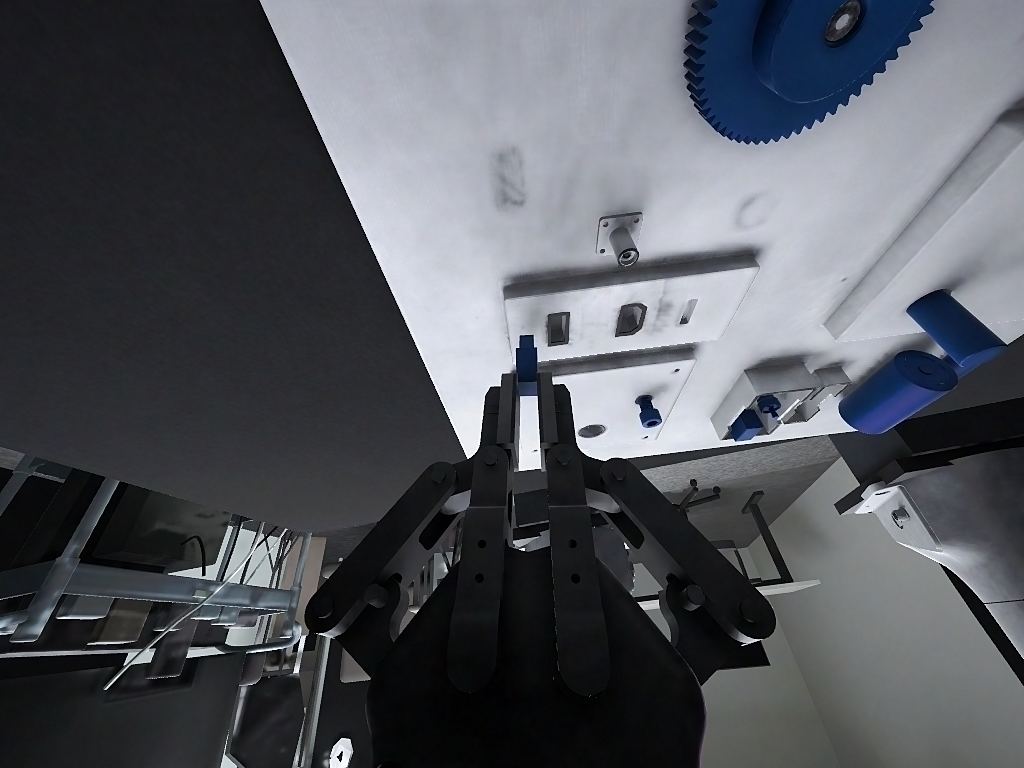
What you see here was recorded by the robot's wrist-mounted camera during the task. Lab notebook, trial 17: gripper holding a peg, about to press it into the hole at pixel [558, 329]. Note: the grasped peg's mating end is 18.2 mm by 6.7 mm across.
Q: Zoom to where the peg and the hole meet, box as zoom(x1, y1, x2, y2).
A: zoom(450, 290, 590, 430)
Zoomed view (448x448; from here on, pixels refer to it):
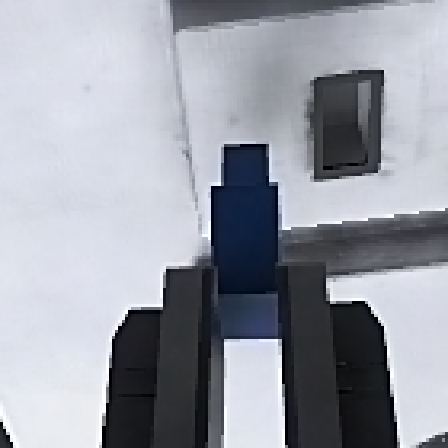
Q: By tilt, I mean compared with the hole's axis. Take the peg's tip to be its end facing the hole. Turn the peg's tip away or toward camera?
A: toward
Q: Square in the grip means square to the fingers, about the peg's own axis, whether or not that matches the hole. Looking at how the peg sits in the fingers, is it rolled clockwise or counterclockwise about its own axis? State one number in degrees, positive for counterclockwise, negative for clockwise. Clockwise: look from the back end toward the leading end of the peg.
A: 0
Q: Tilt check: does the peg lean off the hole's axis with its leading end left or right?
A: Right
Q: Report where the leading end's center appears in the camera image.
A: (248, 189)
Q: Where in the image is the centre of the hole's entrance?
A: (346, 127)
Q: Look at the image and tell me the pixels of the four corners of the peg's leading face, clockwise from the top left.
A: (222, 145), (267, 143), (272, 230), (230, 232)
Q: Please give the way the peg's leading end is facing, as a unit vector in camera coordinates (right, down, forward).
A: [0.03, -0.75, 0.66]
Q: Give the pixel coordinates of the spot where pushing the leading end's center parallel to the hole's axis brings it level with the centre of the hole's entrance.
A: (240, 138)
